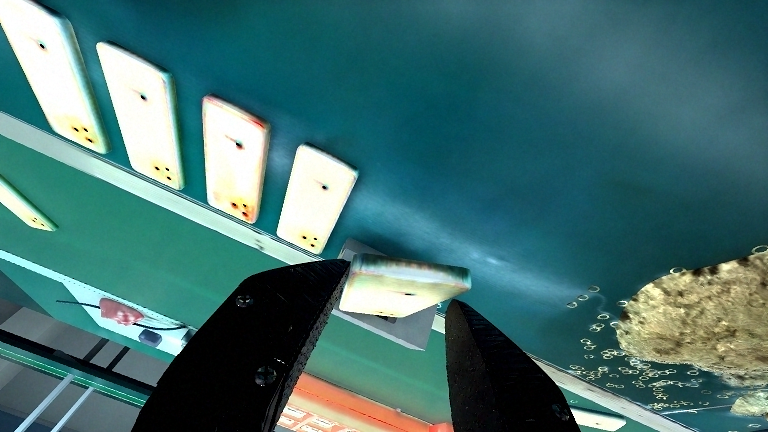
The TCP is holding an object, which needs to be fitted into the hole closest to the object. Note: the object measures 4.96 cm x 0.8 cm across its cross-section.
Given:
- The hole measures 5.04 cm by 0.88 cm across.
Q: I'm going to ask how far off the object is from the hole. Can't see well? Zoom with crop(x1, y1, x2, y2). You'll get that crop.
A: crop(260, 140, 530, 410)
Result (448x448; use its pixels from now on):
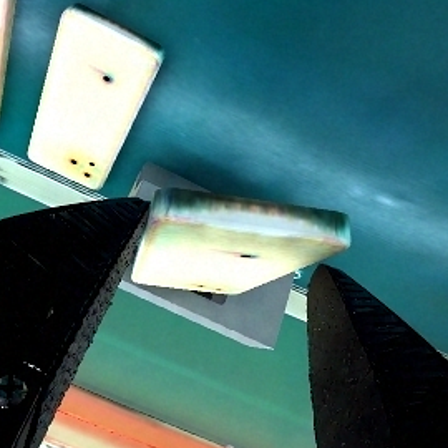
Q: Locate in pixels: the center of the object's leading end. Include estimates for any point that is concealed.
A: (185,280)
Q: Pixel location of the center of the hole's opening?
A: (179,275)
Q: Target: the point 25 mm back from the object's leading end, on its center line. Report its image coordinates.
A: (194,272)
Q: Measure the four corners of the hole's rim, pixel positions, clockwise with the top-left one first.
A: (135,244), (229,288), (223,306), (127,262)
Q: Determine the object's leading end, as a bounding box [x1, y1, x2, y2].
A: [135, 265, 234, 295]
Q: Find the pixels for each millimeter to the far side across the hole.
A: 2.1
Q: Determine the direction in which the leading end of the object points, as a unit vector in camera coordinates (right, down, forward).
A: [-0.18, 0.41, 0.90]
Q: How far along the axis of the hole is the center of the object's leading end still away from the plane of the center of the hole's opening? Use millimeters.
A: Can't tell exactly from this far: about 1 to 26 mm. A closer look would help.
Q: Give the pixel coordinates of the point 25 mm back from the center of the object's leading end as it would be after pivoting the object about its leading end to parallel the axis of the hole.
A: (202,276)
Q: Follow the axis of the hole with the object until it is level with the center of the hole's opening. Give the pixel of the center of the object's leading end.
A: (182,281)
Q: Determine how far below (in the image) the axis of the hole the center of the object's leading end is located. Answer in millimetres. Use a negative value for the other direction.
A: 3
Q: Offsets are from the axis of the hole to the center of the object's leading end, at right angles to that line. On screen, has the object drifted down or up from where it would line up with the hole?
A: Down
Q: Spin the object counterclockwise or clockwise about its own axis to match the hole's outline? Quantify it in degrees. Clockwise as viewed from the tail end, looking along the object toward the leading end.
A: 16° clockwise
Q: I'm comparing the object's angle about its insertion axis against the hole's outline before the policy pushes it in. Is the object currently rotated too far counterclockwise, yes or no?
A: Yes.
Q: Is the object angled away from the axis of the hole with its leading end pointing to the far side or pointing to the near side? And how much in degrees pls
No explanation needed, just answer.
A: 7° to the far side
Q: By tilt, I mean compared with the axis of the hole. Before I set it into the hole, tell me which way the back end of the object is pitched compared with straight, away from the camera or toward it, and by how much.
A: Toward the camera by 7°
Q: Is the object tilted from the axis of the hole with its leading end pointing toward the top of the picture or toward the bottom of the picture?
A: Down
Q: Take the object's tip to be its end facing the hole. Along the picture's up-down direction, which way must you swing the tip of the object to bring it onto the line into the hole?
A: Upward
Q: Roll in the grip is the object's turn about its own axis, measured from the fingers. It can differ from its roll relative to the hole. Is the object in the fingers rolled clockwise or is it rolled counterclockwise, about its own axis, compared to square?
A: Counterclockwise
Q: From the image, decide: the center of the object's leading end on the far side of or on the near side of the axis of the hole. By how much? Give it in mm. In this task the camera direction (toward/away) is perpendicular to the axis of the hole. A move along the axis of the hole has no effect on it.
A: 1 mm to the far side
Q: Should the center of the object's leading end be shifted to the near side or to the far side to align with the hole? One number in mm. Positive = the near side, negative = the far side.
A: 1
